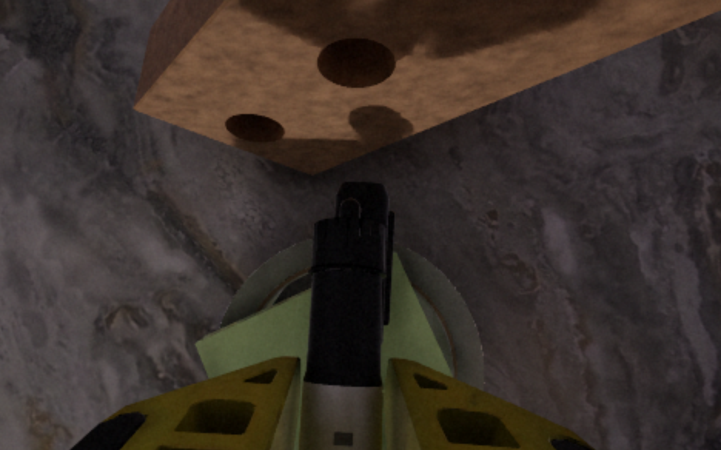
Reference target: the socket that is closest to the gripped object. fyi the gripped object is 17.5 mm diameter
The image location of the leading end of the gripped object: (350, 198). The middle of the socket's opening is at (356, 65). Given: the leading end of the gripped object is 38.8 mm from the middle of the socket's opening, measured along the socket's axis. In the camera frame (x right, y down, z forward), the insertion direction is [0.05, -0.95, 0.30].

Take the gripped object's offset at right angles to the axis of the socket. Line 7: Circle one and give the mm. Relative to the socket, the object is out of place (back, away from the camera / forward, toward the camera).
Forward, toward the camera, 1.9 mm
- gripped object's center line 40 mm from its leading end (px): (342, 379)
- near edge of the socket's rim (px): (357, 37)
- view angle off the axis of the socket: 53°
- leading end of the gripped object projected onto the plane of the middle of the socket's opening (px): (356, 60)
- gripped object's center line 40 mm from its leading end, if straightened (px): (343, 379)
